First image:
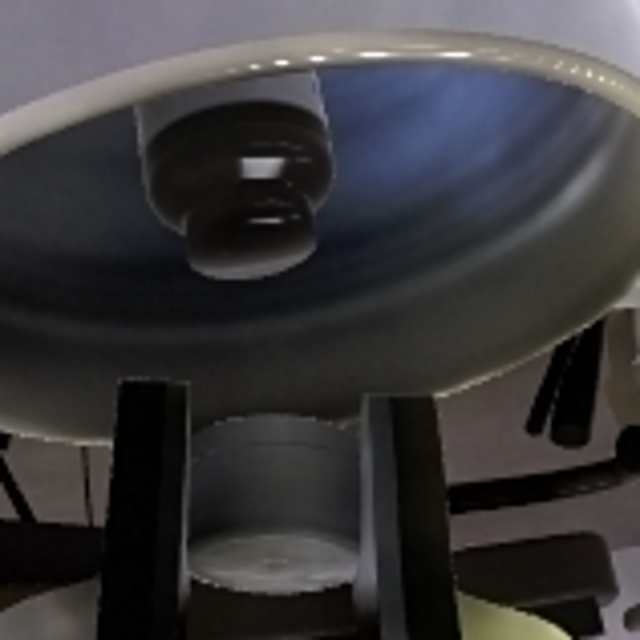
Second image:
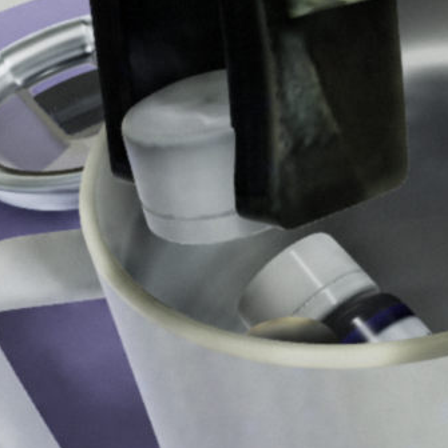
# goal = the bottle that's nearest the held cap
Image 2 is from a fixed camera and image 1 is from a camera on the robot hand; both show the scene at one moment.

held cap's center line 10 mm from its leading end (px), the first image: [275, 536]
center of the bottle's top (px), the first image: [252, 250]
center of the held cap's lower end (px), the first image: [275, 455]
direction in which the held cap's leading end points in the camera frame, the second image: [0.21, 0.90, 0.38]
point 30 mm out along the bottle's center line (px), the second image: [234, 183]
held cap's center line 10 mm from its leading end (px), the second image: [213, 127]
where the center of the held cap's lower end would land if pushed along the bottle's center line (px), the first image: [240, 250]
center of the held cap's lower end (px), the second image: [233, 200]
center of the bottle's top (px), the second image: [281, 359]
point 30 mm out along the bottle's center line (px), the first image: [294, 483]
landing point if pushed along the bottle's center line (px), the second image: [275, 353]
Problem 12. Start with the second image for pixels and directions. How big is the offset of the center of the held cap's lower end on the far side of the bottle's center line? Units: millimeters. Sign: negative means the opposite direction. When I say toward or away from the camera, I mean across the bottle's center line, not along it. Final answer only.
1.4
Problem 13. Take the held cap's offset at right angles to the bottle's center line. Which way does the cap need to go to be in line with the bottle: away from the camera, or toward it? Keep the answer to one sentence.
It needs to go toward the camera.
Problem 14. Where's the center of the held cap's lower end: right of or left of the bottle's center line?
left
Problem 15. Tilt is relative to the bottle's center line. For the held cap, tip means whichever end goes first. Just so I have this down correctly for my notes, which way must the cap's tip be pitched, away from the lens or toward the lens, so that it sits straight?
Away
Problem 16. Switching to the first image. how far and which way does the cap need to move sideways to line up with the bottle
1.5 mm right
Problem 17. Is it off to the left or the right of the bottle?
left
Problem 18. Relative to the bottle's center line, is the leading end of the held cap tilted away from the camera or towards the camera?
away
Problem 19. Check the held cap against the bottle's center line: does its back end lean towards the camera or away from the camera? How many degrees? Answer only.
8 degrees towards
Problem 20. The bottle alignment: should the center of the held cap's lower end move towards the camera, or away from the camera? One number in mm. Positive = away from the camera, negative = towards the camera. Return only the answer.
0.5
